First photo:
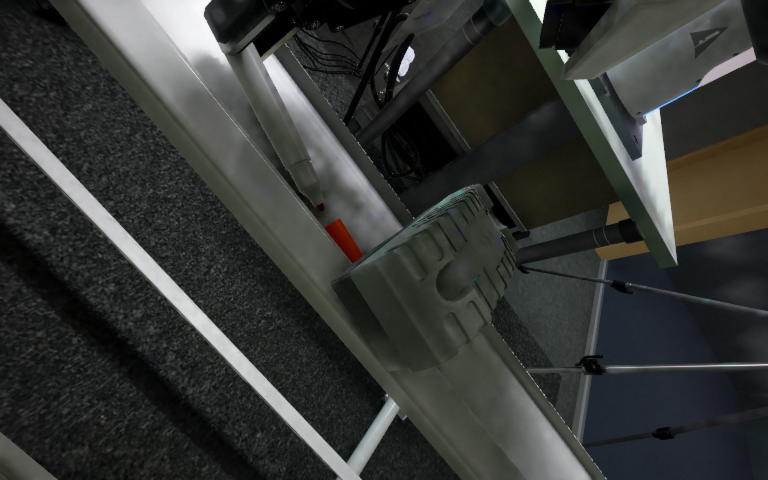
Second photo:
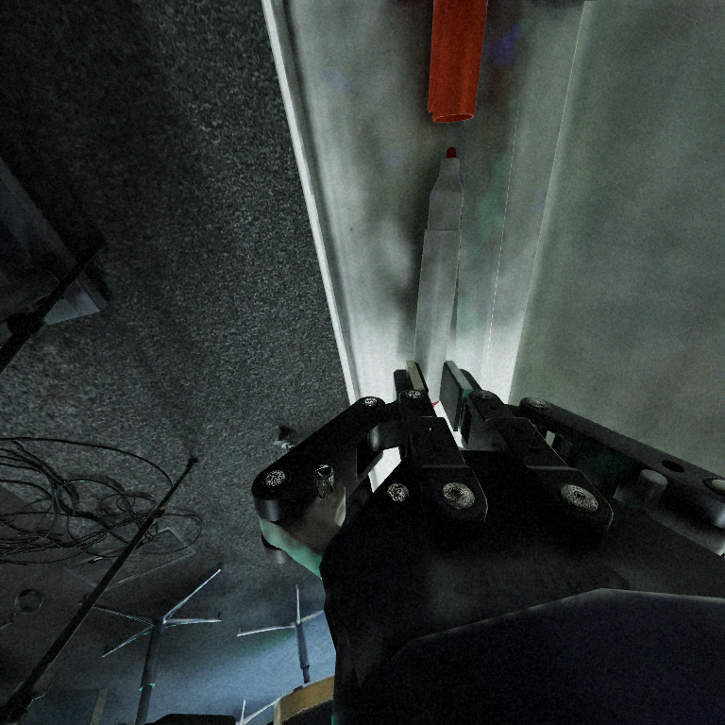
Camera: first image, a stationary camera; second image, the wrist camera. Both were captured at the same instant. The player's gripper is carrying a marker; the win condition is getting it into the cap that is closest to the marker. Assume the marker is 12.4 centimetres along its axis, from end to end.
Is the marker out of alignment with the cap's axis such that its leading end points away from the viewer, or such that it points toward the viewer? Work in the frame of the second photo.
Away

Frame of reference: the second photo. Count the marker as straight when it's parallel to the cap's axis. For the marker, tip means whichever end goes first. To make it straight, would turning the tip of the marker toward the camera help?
Yes
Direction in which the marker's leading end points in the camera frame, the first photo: [0.44, 0.89, 0.13]

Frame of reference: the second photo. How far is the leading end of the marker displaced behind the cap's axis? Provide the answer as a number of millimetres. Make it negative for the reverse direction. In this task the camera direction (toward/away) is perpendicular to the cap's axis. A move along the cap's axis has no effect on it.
-2.0

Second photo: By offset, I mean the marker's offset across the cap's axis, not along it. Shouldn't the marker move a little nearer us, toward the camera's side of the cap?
No
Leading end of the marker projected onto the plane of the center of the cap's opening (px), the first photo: (331, 223)
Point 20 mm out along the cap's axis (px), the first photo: (310, 197)

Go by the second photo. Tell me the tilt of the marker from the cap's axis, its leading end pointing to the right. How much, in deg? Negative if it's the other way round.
1

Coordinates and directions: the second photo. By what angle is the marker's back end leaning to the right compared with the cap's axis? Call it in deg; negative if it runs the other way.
-1
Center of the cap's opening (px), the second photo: (453, 118)
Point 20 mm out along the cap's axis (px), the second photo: (447, 179)
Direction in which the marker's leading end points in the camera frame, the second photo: [-0.01, -0.90, -0.44]
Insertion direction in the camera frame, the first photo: [0.53, 0.84, 0.11]
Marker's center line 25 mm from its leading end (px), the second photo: (444, 217)
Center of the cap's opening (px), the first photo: (328, 225)
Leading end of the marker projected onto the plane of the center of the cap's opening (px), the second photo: (454, 117)
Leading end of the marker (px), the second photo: (451, 147)
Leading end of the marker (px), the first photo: (322, 210)

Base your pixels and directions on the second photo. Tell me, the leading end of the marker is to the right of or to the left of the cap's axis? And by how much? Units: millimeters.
0.4 mm right

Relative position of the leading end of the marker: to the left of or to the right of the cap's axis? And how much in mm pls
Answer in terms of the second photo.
0.4 mm right

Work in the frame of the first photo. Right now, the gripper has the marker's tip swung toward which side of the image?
Left

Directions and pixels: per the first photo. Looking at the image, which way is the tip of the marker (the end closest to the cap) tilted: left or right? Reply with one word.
left

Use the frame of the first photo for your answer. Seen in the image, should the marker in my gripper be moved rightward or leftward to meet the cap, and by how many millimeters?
Leftward, 1.7 mm

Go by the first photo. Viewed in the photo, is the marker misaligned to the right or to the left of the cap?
Right
